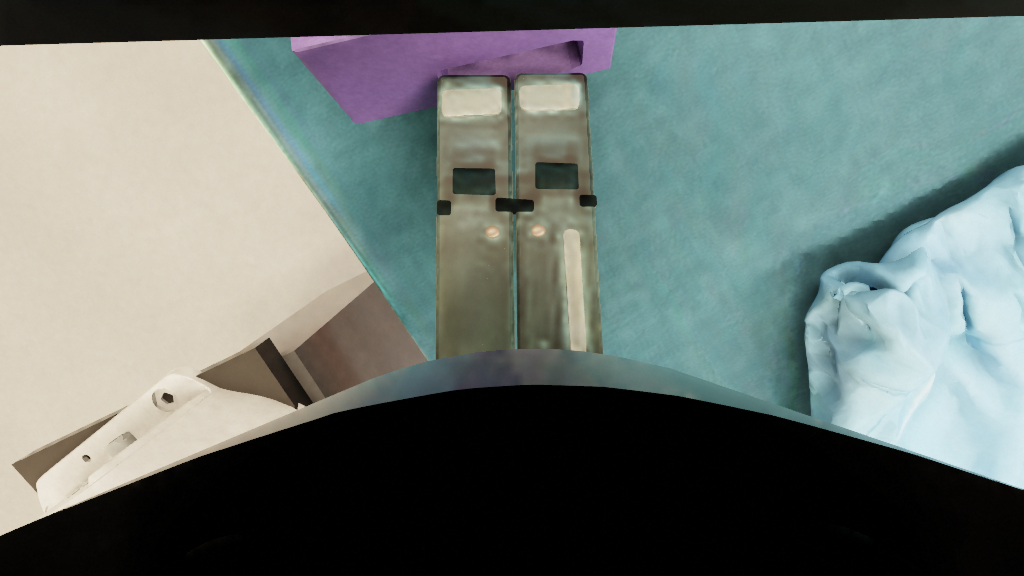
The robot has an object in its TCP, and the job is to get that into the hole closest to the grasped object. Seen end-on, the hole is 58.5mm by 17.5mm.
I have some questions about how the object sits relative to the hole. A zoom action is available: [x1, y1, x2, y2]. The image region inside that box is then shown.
[290, 0, 820, 530]
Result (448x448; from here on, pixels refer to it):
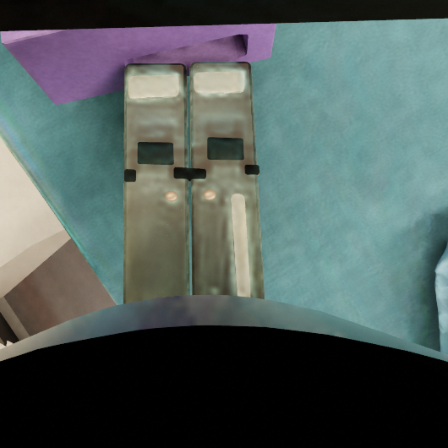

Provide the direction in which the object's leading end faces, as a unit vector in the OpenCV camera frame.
[-0.01, -0.98, 0.17]

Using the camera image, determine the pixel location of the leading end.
[187, 70]

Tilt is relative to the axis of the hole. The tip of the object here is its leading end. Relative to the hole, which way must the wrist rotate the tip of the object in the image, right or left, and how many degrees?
Left, 9 degrees

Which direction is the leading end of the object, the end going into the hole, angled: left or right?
right

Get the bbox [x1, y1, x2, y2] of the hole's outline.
[122, 32, 248, 81]

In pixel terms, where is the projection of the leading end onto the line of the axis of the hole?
[189, 73]

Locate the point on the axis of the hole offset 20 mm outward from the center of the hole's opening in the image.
[194, 96]

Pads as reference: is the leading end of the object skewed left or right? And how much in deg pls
Right, 1°

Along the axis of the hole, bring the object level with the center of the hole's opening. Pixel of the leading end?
[185, 55]

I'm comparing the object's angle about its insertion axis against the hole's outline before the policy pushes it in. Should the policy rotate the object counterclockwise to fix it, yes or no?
Yes.

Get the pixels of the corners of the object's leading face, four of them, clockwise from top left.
[125, 61], [250, 59], [245, 78], [130, 80]

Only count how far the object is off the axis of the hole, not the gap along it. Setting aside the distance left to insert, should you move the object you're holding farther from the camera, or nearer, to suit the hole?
Farther

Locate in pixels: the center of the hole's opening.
[187, 58]
